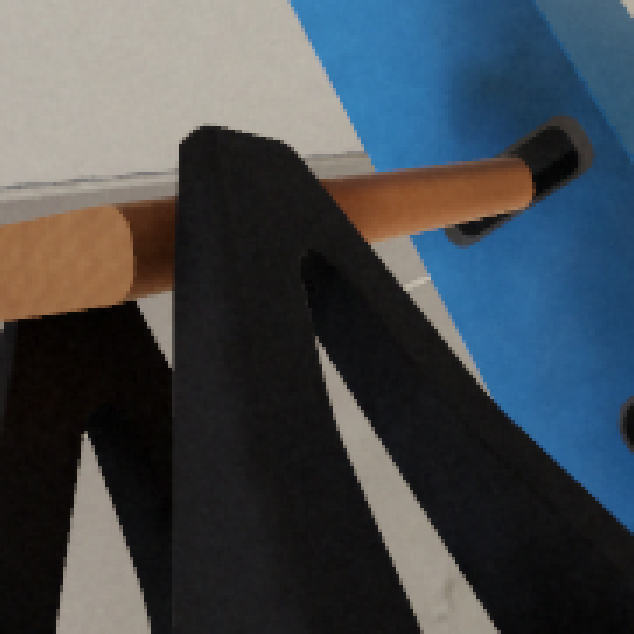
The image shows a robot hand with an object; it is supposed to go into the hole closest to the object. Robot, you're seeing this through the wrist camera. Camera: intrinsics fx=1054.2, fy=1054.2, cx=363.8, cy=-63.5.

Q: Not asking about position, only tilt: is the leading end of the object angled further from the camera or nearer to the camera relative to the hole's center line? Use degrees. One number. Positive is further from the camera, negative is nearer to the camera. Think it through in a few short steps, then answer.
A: If it were straight, the object would be seen about 29° from end-on
It's seen about 26° from end-on
Its tail end leans 29 - 26 = 3° nearer to the camera, so its leading end points further from the camera
Final answer: 3
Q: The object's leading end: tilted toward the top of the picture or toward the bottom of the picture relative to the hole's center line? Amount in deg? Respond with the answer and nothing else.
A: 1 degree down
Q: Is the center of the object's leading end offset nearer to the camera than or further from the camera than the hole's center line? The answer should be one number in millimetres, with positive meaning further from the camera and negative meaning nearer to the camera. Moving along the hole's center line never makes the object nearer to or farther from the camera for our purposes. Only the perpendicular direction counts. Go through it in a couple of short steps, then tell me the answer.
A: Leading end at (454, 193), hole at (511, 182)
Gap along the axis ≈ 21.7 mm
Pushed straight in, it lands at (511, 181)
Its miss has a component of 0.7 px nearer to the camera
Scale that way ≈ 4.93 px/mm
Offset = 0.7 / 4.93 = 0.1 mm
Final answer: -0.1
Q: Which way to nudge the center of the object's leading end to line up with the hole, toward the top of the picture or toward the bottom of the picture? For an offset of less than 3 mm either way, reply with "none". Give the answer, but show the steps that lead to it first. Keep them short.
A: Leading end at (454, 193), hole at (511, 182)
Gap along the axis ≈ 21.7 mm
Pushed straight in, it lands at (511, 181)
Its miss has a component of 1.0 px toward the top of the picture
Scale that way ≈ 5.66 px/mm
Offset = 1.0 / 5.66 = 0.2 mm
Final answer: none
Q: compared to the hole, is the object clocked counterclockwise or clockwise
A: clockwise
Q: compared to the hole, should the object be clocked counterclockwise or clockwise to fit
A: counterclockwise
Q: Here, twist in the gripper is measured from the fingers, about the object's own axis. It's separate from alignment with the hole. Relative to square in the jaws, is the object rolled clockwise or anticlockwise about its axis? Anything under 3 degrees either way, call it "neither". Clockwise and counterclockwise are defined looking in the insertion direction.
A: clockwise
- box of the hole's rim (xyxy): [449, 127, 577, 235]
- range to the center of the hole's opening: 19.9 cm
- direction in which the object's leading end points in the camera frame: [0.50, 0.13, 0.85]
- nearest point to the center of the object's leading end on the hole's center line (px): (454, 194)
